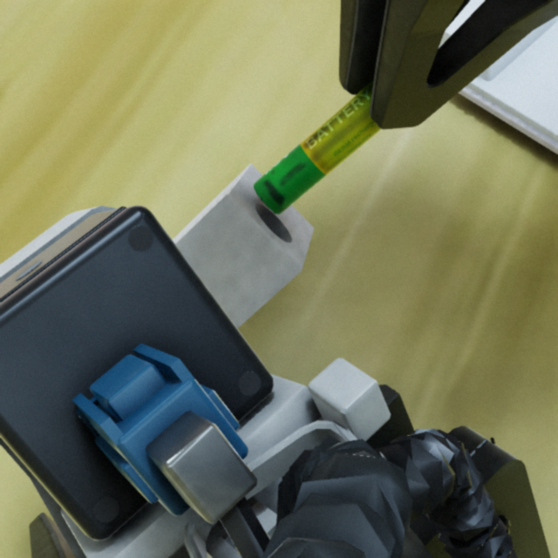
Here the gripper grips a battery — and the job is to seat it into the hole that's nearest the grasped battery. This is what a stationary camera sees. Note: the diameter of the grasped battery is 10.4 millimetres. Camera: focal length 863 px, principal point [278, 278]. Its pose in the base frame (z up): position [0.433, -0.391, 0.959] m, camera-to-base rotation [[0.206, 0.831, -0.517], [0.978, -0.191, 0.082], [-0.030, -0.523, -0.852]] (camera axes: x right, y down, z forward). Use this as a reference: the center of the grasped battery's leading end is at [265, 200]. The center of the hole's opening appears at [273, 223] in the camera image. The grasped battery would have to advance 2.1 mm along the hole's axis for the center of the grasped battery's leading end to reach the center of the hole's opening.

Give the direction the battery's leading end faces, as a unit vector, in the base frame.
[0.23, -0.83, -0.50]

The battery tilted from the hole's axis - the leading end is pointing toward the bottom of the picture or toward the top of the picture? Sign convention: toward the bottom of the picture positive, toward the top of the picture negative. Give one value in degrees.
-3

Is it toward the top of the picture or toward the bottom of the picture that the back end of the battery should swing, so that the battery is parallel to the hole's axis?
up

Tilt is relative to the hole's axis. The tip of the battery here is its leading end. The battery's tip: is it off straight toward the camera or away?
Toward, by 3°.

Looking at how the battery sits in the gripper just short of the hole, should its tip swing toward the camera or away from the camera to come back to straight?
Its tip should swing 3° away from the camera.

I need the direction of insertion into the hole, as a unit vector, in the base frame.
[0.23, -0.79, -0.57]

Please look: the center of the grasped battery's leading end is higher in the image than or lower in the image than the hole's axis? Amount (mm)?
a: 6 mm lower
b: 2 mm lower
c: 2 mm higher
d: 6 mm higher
d

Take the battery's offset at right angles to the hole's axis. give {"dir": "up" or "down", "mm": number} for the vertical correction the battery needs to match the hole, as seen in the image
{"dir": "down", "mm": 6}

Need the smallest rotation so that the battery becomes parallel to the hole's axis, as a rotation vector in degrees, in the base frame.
[4, 1, 0]
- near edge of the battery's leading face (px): [262, 202]
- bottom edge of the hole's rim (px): [291, 242]
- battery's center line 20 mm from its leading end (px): [325, 148]
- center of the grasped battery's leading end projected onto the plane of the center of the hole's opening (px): [259, 205]
